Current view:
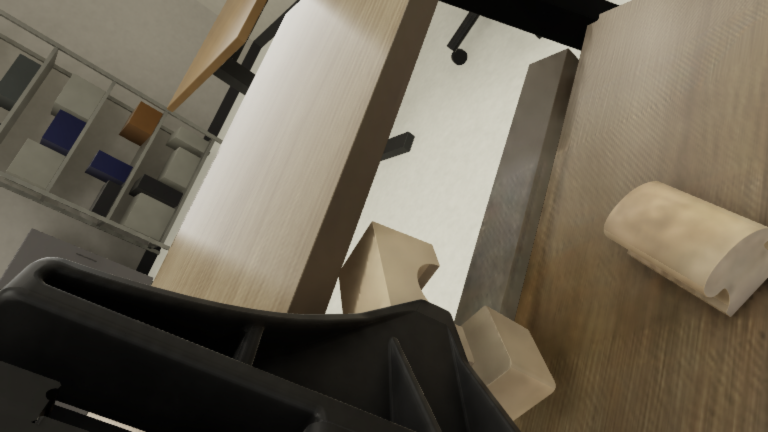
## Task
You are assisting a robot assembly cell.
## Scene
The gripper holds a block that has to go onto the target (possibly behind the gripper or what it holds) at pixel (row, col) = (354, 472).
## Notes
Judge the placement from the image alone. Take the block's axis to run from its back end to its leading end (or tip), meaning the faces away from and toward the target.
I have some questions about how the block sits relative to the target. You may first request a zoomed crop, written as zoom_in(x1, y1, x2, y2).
zoom_in(330, 192, 570, 432)
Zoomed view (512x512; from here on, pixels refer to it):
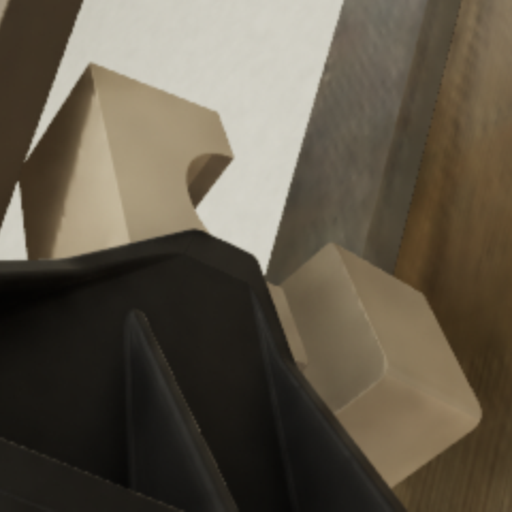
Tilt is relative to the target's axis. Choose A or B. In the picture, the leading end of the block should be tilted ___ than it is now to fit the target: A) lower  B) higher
A
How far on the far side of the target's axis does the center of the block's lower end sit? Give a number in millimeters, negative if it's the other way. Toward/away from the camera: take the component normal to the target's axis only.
3.6
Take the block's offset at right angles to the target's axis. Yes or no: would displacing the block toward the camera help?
Yes
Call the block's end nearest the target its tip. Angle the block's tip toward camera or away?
away
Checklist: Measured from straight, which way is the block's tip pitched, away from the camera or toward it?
The tip is pitched 9° toward the camera.
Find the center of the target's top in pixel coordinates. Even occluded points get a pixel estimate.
(303, 346)
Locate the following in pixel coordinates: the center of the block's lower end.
(213, 277)
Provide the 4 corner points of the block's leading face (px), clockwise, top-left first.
(218, 111), (310, 364), (206, 479), (143, 215)
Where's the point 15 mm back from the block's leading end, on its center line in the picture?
(141, 254)
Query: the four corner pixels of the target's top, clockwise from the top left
(228, 326), (331, 238), (393, 370), (273, 462)
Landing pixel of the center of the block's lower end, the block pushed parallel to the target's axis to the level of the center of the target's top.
(299, 320)
